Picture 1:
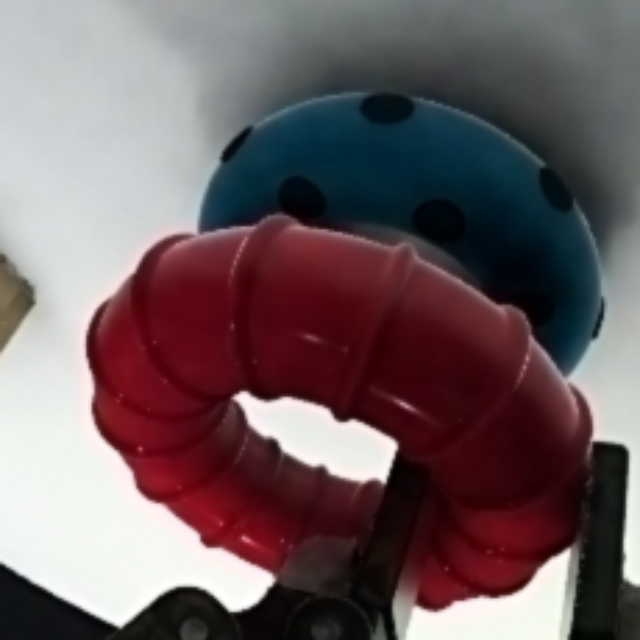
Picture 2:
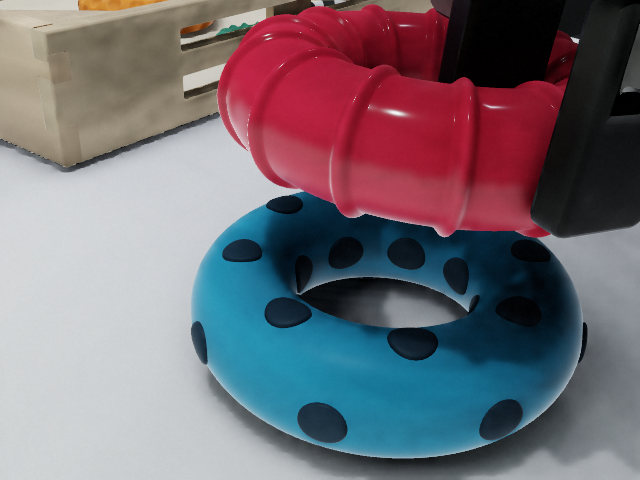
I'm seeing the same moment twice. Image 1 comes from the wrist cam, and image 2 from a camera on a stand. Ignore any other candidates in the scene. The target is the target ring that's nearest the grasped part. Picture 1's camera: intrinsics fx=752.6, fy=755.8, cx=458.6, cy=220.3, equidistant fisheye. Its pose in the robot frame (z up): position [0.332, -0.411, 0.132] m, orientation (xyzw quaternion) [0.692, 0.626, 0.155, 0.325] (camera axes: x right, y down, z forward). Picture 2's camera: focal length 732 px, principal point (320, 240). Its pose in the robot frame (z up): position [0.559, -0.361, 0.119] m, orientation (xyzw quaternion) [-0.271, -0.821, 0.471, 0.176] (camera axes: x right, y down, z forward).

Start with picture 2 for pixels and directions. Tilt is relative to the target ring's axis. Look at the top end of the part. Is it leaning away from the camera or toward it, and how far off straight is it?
Away from the camera, 3 degrees
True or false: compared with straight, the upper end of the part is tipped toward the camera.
False
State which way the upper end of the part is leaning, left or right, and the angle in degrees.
Right, 3 degrees
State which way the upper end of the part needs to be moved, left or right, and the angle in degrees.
Left, 3 degrees
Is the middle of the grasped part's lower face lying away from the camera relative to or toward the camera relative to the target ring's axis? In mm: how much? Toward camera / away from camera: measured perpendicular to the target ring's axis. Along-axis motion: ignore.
away, 2.8 mm
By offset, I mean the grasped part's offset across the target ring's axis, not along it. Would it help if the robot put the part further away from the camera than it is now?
No
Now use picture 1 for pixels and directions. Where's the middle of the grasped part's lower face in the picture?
(352, 389)
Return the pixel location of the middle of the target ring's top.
(375, 329)
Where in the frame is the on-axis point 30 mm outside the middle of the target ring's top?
(335, 441)
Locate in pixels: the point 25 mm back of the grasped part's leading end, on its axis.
(310, 494)
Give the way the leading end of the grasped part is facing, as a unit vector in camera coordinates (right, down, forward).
[0.20, -0.59, 0.78]
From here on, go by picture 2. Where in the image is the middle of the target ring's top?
(388, 247)
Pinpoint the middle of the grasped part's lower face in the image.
(427, 163)
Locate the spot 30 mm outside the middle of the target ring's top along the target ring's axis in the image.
(398, 132)
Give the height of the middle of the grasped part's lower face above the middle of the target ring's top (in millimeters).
22.0 mm
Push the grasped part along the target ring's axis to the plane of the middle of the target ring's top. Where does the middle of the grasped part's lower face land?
(418, 245)
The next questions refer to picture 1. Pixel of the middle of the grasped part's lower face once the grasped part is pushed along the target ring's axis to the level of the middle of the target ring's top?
(381, 307)
